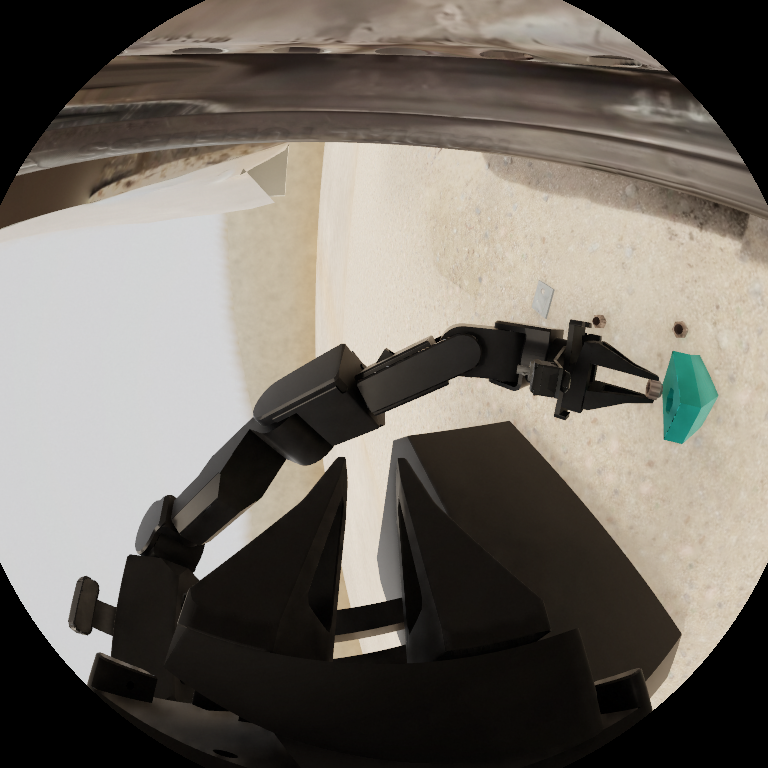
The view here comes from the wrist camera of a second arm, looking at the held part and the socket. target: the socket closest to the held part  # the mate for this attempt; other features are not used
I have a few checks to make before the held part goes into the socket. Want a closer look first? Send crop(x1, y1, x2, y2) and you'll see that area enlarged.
crop(600, 340, 700, 440)
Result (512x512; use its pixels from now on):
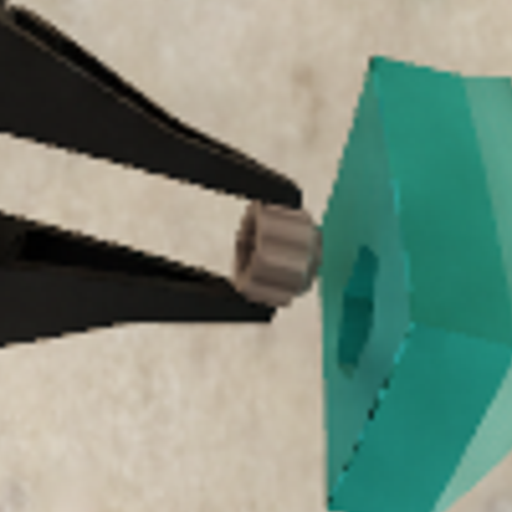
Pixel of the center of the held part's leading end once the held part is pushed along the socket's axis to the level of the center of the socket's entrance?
[356, 270]
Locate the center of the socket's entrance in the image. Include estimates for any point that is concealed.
[356, 311]
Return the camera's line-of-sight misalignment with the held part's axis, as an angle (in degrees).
71
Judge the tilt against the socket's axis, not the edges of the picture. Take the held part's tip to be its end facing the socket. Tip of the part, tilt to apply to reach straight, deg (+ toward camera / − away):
5°
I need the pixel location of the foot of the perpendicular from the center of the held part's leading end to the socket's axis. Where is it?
[311, 300]
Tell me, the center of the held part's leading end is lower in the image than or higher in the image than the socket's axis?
higher
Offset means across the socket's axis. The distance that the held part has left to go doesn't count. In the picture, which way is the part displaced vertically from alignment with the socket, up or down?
Up
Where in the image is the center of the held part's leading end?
[311, 259]
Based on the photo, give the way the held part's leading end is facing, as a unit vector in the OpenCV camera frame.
[0.80, 0.19, -0.56]
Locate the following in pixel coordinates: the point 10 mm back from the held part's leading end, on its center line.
[270, 249]
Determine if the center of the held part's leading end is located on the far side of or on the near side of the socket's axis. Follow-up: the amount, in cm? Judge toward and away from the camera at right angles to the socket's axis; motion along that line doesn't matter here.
Can't tell exactly from this view: probably between 0.6 cm to the near side and 1.1 cm to the far side. I'd look again from closer, or from another side.
